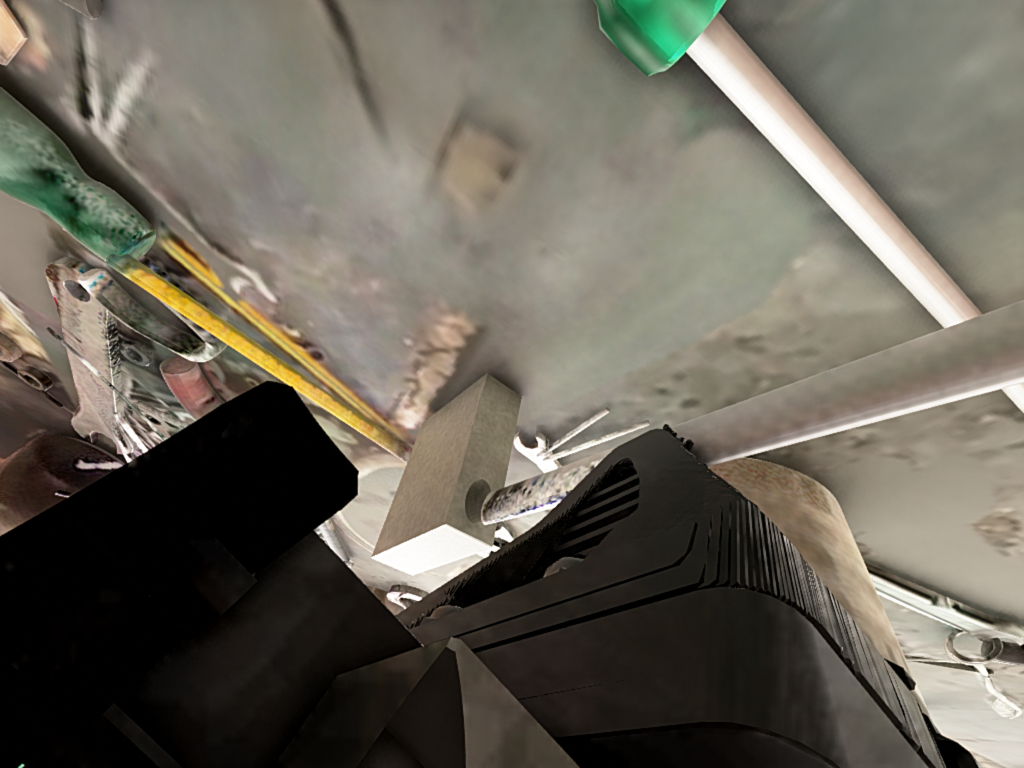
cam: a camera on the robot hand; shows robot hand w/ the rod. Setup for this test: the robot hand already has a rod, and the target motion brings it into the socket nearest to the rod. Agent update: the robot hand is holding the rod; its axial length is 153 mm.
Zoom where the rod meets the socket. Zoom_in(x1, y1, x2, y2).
zoom_in(430, 430, 610, 610)
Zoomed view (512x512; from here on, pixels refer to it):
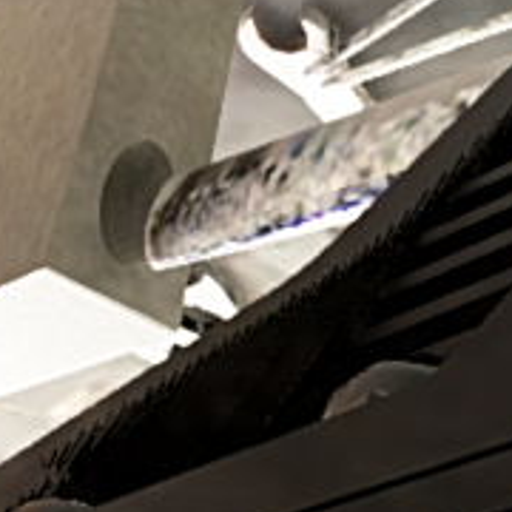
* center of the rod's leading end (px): (166, 222)
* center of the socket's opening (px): (138, 201)
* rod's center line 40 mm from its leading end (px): (367, 159)
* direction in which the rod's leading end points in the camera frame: [-0.58, 0.38, 0.72]
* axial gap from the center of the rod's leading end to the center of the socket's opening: 1.4 mm
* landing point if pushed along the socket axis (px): (160, 225)

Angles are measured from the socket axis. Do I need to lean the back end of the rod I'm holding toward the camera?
No.

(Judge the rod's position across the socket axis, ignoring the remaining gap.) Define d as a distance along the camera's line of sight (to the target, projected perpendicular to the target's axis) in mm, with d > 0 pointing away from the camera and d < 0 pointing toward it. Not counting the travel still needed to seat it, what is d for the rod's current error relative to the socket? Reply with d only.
1.9

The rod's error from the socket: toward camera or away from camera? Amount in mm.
Away from camera, 1.9 mm.

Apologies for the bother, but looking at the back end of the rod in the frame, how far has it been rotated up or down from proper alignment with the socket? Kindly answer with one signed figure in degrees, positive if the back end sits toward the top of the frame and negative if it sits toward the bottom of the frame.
-3°

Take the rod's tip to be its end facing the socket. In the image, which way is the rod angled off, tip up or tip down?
Tip up
